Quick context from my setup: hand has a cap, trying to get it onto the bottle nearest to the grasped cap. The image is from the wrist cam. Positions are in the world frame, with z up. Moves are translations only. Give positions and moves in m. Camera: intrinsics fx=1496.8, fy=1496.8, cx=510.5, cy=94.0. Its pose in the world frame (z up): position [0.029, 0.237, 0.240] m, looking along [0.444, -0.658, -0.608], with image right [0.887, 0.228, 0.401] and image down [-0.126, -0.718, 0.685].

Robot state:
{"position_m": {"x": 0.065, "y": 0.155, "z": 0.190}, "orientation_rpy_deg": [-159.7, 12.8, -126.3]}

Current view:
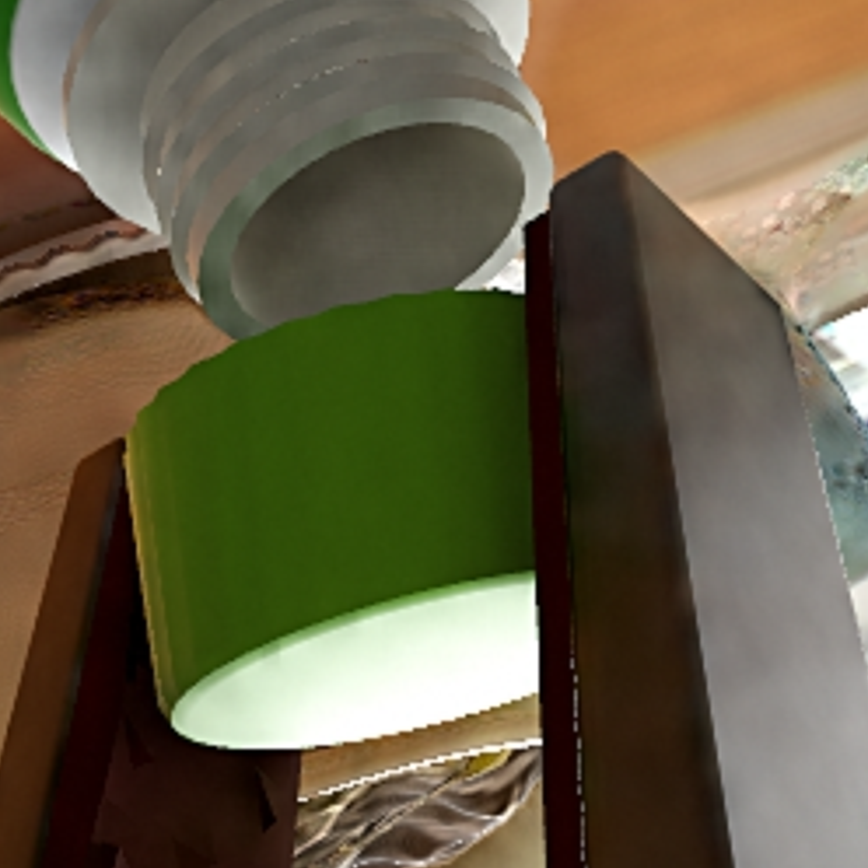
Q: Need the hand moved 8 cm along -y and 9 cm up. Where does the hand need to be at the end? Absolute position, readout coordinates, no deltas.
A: {"x": 0.065, "y": 0.075, "z": 0.280}
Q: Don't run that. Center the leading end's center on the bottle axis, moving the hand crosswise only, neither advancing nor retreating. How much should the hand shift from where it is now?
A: {"x": 0.003, "y": 0.006, "z": 0.000}
